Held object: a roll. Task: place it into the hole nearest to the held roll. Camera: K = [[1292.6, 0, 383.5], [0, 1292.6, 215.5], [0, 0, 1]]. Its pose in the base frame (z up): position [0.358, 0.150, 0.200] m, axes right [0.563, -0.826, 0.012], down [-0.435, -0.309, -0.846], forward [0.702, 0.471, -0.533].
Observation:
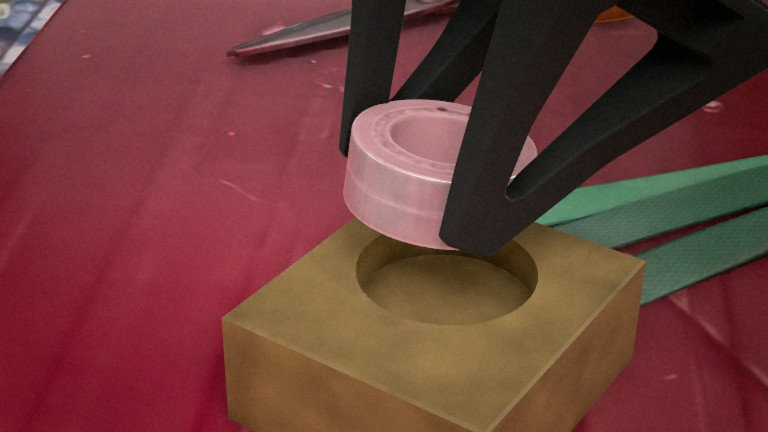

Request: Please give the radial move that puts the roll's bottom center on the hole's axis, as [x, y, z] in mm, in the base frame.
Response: [0.8, -3.7, 0.0]

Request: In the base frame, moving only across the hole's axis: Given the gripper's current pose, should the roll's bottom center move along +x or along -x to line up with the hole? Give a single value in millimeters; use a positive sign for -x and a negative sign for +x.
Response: -0.8

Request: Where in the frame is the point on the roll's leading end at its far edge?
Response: [435, 163]

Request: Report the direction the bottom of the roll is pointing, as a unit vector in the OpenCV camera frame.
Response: [-0.13, 0.87, 0.48]

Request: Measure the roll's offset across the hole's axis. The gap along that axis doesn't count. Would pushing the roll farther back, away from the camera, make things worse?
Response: Yes

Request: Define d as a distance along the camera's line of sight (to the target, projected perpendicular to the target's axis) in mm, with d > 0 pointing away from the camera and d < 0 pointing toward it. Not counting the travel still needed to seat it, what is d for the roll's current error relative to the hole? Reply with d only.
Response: 1.2

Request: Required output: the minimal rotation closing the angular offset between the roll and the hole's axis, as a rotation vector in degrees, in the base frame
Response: [-4, -7, 0]

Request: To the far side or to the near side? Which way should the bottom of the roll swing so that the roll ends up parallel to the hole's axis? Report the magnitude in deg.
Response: 4° to the far side

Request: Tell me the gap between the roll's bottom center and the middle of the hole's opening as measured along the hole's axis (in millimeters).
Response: 17.3

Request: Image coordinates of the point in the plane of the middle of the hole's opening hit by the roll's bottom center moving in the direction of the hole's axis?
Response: [431, 266]

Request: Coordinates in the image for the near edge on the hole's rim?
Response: [444, 325]

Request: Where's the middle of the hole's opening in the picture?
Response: [446, 270]

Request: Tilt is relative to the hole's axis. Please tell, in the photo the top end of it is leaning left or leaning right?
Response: right

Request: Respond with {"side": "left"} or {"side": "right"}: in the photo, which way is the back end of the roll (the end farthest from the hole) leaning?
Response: {"side": "right"}

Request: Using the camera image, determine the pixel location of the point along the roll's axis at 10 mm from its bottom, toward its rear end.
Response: [440, 164]

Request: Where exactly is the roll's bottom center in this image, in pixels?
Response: [433, 203]
